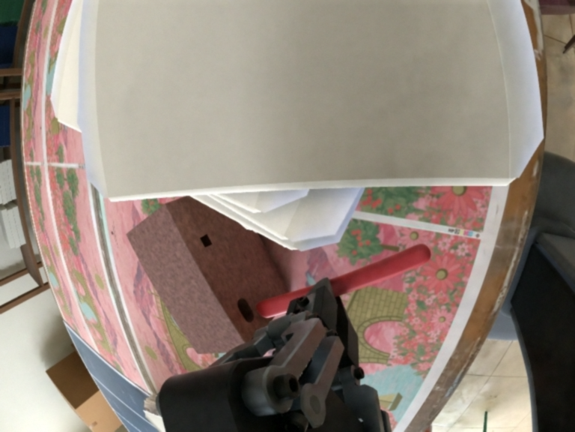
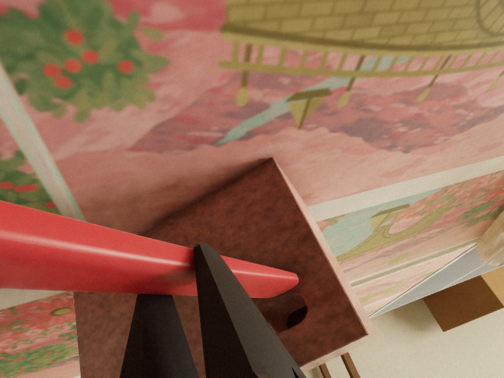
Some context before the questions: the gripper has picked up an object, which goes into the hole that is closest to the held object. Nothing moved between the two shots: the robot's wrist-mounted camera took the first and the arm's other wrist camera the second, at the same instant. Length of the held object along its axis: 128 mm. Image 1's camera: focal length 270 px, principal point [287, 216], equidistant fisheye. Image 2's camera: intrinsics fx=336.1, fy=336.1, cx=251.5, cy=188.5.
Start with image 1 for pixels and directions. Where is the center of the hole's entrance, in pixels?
[245, 310]

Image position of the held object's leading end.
[258, 311]

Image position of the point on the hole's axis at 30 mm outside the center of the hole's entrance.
[278, 302]

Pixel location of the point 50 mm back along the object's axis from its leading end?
[312, 295]

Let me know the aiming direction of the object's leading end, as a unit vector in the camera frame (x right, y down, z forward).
[-0.75, 0.42, 0.51]

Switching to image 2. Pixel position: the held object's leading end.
[285, 286]

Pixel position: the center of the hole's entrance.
[281, 313]

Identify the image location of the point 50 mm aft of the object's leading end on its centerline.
[213, 276]

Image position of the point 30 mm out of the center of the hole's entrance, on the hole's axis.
[249, 306]

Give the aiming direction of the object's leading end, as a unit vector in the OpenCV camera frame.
[0.42, 0.30, 0.86]

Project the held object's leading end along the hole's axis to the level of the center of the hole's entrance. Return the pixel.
[288, 288]

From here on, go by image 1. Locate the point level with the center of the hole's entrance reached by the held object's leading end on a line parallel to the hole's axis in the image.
[254, 312]

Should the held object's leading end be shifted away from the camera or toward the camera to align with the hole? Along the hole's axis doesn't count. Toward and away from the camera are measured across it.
Toward

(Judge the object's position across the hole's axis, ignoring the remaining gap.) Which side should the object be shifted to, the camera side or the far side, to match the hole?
The camera side, 9.1 mm.

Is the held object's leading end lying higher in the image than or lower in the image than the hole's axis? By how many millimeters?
Lower, 2.7 mm

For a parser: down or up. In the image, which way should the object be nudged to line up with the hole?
up

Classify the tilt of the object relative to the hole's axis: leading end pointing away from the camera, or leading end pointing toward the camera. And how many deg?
Away, 5°

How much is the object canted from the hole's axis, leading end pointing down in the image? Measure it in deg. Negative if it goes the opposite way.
3

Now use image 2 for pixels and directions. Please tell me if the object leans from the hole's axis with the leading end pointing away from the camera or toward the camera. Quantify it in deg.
Toward, 1°
